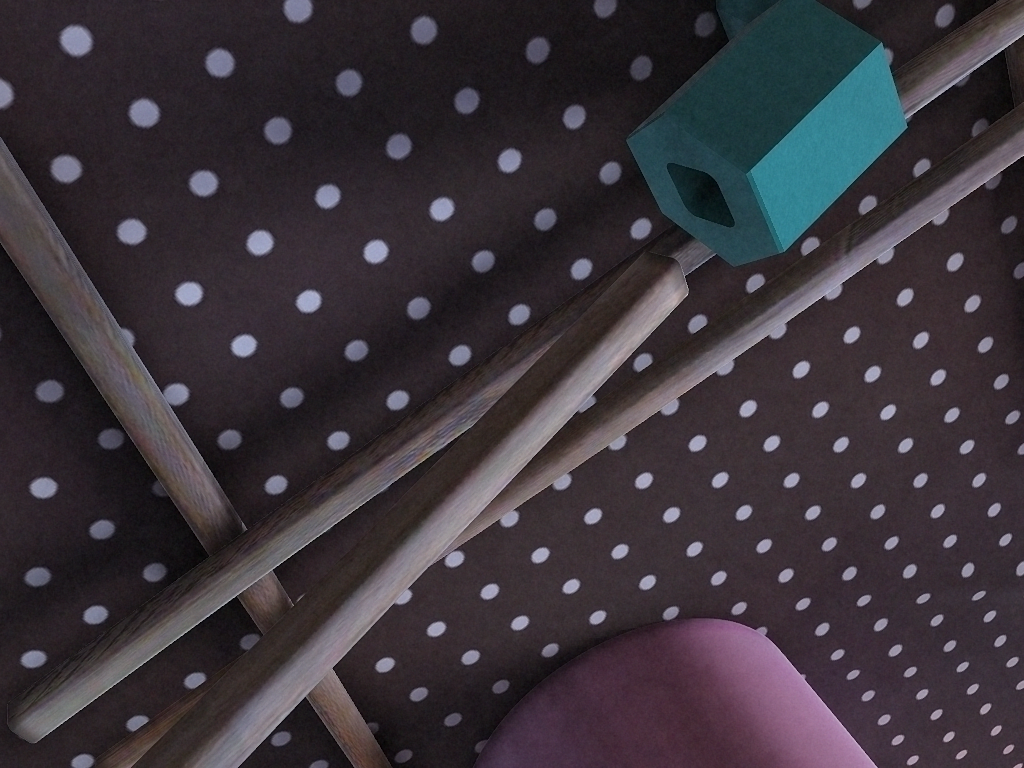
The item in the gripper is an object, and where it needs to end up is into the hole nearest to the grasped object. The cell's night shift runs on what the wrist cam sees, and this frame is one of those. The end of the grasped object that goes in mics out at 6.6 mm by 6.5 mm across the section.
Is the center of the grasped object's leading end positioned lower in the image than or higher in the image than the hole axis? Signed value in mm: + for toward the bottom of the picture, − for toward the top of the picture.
+4
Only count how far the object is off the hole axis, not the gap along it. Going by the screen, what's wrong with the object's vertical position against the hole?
It's low
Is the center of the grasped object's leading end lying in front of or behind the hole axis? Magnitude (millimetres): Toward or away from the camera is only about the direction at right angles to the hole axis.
0 mm
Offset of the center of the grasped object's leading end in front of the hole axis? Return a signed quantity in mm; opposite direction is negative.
0
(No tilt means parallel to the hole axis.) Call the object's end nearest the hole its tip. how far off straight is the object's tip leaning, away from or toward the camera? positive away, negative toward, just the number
+11.3°
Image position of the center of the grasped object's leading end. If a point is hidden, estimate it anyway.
(667, 271)
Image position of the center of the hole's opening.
(700, 195)
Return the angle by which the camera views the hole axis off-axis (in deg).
65.0
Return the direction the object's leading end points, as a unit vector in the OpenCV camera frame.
[0.65, -0.65, 0.40]
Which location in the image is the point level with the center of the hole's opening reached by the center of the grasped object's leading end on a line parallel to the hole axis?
(723, 216)
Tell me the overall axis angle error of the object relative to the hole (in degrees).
11.3
